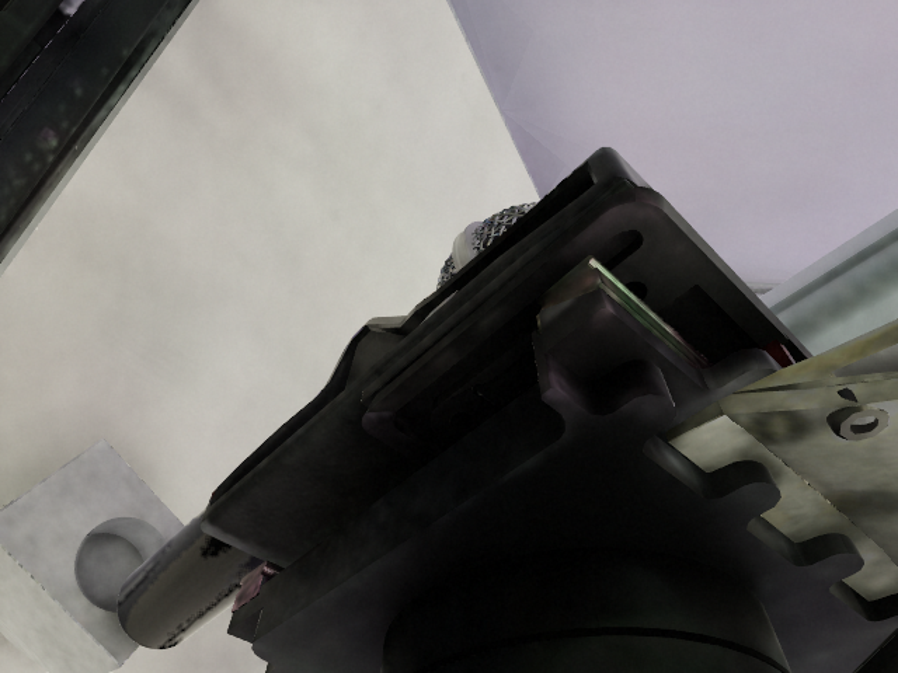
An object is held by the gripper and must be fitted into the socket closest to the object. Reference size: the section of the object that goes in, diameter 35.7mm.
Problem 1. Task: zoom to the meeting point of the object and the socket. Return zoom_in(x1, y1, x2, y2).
zoom_in(0, 413, 260, 673)
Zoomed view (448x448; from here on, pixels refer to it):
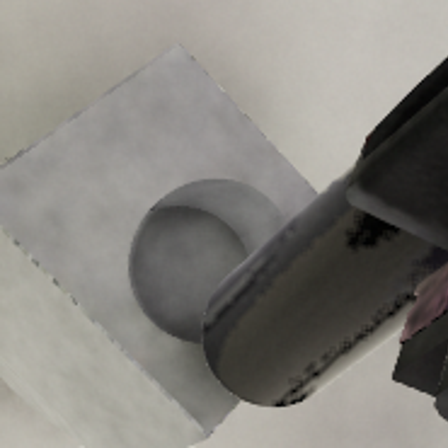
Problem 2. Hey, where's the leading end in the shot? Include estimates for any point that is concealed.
[274, 332]
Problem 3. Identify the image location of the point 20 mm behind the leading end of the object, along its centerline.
[314, 299]
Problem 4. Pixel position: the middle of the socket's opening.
[216, 258]
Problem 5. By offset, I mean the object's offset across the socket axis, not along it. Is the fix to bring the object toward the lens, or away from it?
Toward the lens, 3 mm.
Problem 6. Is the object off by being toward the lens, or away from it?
Away from the lens, 3 mm.
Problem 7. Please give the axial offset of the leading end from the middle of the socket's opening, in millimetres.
5 mm
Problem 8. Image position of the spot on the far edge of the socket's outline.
[286, 222]
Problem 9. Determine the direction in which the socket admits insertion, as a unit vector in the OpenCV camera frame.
[-0.73, 0.47, 0.50]
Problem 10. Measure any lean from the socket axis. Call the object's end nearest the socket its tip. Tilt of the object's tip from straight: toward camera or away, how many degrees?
Toward, 2°
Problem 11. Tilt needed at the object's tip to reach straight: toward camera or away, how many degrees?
Away, 2°
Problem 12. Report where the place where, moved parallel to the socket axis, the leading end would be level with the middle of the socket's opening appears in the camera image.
[265, 337]
